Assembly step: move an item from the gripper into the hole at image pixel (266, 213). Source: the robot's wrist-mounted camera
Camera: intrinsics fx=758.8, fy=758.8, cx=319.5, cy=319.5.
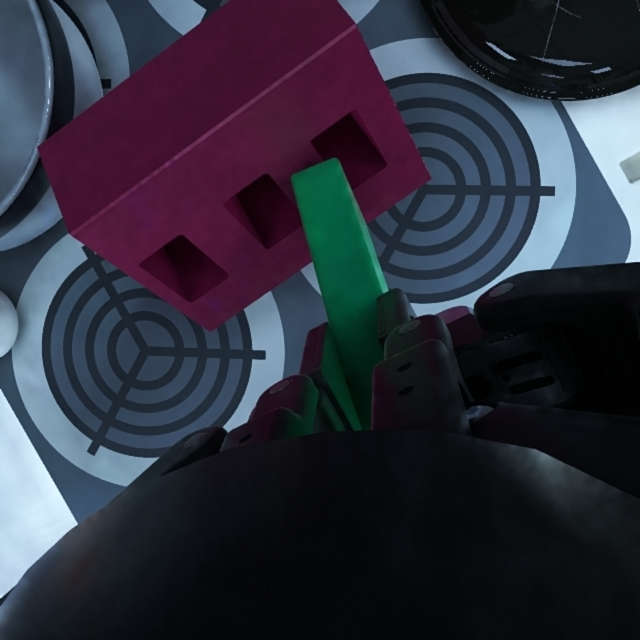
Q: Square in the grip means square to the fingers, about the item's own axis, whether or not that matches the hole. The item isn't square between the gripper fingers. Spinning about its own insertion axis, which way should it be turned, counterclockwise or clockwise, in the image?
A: counterclockwise
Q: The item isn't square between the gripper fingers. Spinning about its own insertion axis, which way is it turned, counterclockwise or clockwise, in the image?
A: clockwise
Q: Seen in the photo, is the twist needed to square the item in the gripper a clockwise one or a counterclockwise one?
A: It's a counterclockwise twist.
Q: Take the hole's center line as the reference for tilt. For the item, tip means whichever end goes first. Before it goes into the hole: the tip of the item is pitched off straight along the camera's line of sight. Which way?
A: Away from the lens
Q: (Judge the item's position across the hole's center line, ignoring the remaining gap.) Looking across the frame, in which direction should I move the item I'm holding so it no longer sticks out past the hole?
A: To the left.
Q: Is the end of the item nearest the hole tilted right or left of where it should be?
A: right
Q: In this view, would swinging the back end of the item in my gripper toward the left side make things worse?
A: Yes
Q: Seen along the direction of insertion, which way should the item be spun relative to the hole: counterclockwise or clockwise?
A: It should be spun counterclockwise.
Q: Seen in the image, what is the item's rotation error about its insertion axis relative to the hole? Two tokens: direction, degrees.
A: clockwise 7
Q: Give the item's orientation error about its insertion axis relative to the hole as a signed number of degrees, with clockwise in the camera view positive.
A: 7°
